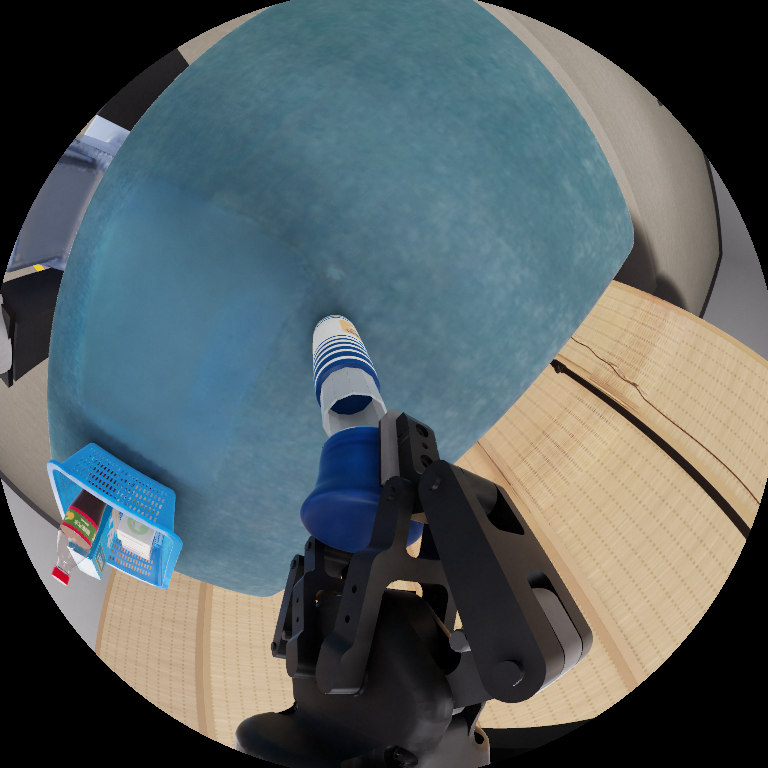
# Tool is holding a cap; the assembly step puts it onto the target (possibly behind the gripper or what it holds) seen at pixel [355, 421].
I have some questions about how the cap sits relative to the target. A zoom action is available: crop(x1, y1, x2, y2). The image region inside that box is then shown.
crop(240, 330, 510, 600)
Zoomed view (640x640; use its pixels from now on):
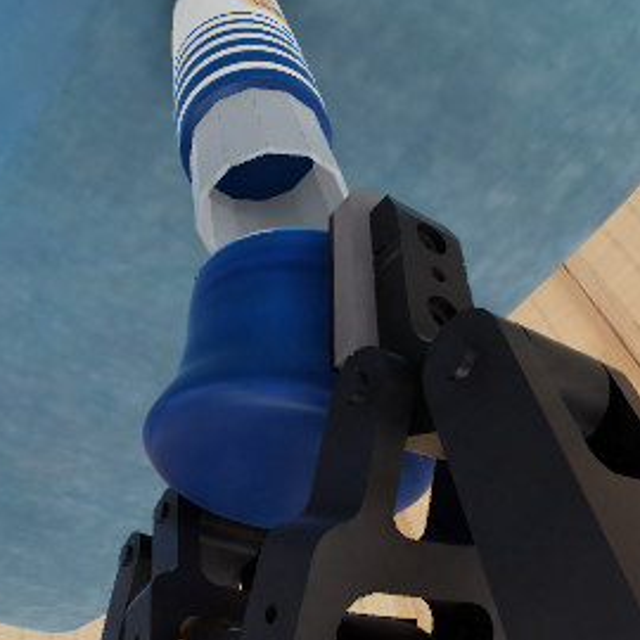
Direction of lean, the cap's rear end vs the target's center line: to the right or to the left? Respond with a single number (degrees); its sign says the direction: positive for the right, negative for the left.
-16
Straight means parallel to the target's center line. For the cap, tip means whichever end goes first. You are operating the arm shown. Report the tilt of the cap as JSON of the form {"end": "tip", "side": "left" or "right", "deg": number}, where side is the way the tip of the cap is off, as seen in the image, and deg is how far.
{"end": "tip", "side": "right", "deg": 16}
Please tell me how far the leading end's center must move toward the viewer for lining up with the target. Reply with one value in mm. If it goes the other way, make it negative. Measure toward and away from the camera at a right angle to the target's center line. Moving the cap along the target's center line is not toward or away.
-4.0
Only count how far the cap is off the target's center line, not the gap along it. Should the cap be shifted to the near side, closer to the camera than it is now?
No
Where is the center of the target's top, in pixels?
[274, 216]
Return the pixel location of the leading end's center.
[305, 315]
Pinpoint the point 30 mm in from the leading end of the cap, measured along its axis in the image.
[291, 440]
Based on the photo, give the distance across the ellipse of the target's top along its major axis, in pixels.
155 px
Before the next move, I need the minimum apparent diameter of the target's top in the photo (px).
125 px
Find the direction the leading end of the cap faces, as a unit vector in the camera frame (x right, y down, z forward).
[0.04, -0.52, 0.86]
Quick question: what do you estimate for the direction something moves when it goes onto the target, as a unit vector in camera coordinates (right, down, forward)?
[-0.24, -0.46, 0.85]
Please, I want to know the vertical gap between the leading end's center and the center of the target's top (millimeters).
40.6 mm
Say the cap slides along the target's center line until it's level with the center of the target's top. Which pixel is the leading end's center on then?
[274, 203]
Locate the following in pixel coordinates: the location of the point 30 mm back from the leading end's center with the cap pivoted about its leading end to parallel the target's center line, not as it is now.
[341, 433]
